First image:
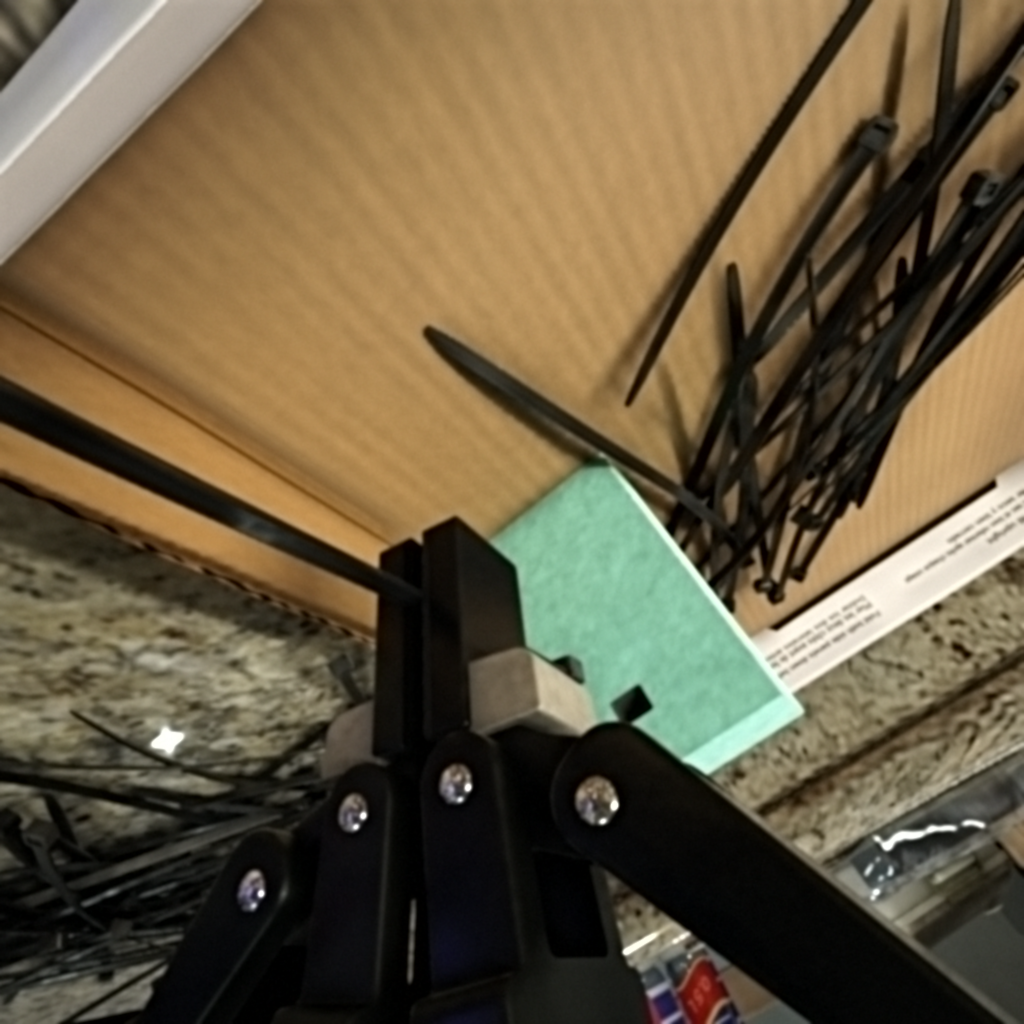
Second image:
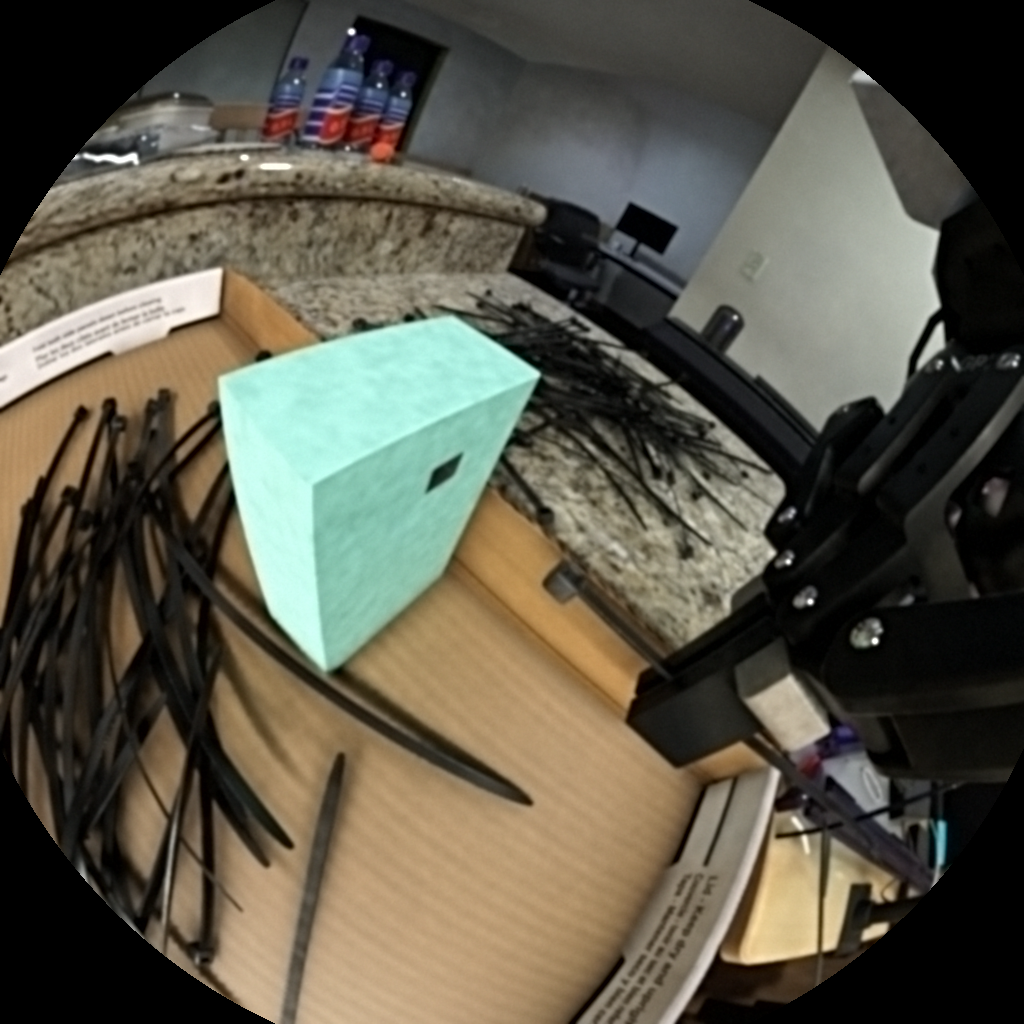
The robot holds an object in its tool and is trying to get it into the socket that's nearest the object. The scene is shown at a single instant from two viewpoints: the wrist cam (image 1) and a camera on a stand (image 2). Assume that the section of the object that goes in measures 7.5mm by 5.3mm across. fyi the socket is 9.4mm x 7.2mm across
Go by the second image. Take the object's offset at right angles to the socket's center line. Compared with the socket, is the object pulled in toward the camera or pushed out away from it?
Pushed out
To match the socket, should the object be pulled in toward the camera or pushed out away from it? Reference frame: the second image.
Pulled in
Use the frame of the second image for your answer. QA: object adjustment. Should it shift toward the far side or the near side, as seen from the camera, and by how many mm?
Near side, 3.4 mm
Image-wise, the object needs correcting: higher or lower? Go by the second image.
Higher
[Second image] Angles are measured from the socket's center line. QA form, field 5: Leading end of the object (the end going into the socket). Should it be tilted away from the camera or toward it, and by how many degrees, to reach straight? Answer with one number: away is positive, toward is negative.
2°
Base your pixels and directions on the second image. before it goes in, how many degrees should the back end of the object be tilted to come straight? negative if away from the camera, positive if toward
+2°
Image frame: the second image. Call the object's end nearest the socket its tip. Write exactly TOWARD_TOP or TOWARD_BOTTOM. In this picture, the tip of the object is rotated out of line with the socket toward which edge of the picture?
TOWARD_TOP
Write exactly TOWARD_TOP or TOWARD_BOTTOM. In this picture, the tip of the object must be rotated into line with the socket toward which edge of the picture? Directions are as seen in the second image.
TOWARD_BOTTOM
